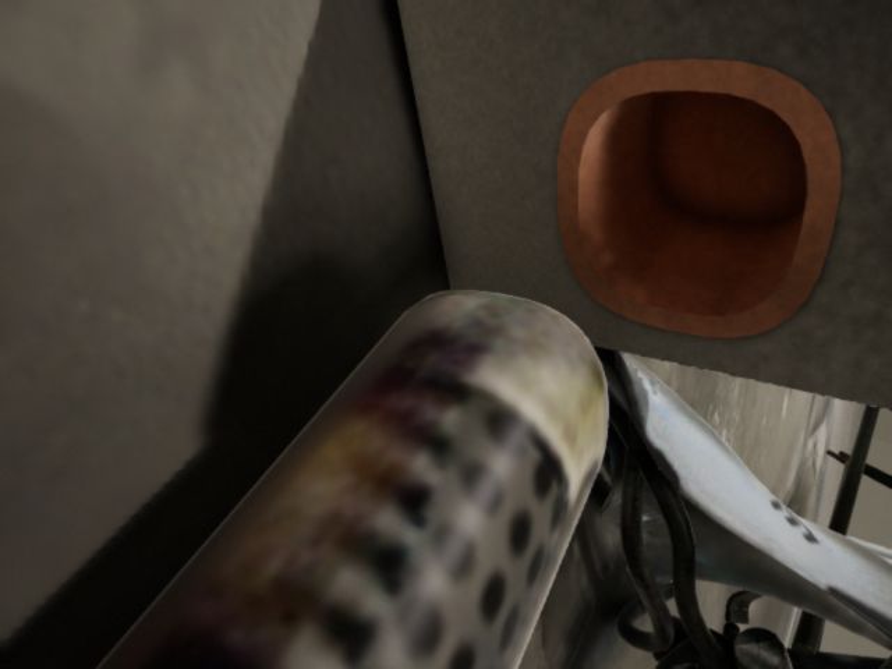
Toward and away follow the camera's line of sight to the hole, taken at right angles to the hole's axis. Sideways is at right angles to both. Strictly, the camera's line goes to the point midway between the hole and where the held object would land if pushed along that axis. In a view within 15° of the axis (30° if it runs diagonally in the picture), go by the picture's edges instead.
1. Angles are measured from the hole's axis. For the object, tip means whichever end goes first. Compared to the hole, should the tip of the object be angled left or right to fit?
Right.
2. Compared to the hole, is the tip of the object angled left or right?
Left.
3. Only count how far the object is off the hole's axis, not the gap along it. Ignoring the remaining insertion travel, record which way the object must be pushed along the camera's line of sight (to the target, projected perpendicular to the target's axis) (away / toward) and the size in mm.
Toward, 15.9 mm
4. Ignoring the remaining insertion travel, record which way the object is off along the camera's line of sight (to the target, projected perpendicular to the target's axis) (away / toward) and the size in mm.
Away, 15.9 mm
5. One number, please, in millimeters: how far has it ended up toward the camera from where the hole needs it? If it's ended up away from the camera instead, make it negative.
-15.9 mm
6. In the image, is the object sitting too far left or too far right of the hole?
Left
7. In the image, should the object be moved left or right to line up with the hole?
Right
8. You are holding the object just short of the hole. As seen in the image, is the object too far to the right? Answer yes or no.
No
